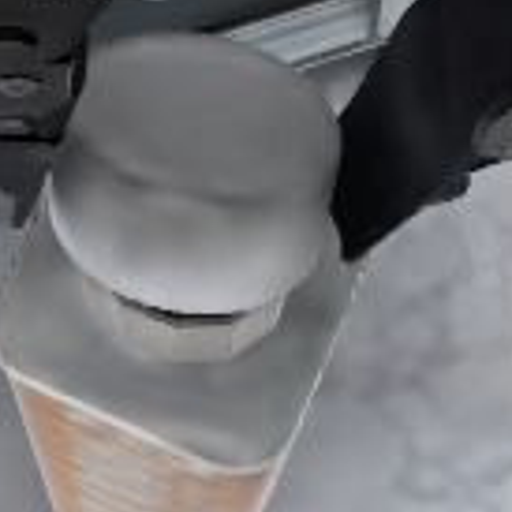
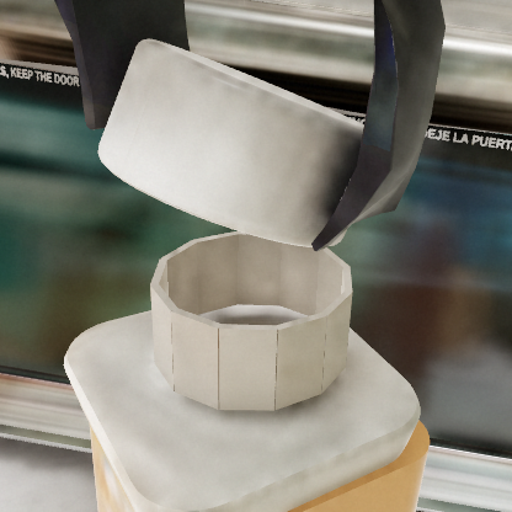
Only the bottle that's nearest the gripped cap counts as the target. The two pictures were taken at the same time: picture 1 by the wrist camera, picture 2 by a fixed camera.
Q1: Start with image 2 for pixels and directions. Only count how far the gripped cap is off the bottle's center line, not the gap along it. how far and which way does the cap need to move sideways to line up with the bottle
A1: 5.4 mm right
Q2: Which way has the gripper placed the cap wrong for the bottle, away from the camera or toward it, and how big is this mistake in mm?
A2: Toward the camera, 3.9 mm.
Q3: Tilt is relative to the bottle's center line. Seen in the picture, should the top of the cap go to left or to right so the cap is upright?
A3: left
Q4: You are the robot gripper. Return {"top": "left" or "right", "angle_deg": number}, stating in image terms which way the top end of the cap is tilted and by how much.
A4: {"top": "right", "angle_deg": 19.3}
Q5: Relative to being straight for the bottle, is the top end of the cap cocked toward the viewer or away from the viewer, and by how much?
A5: Away from the viewer, 13.2°
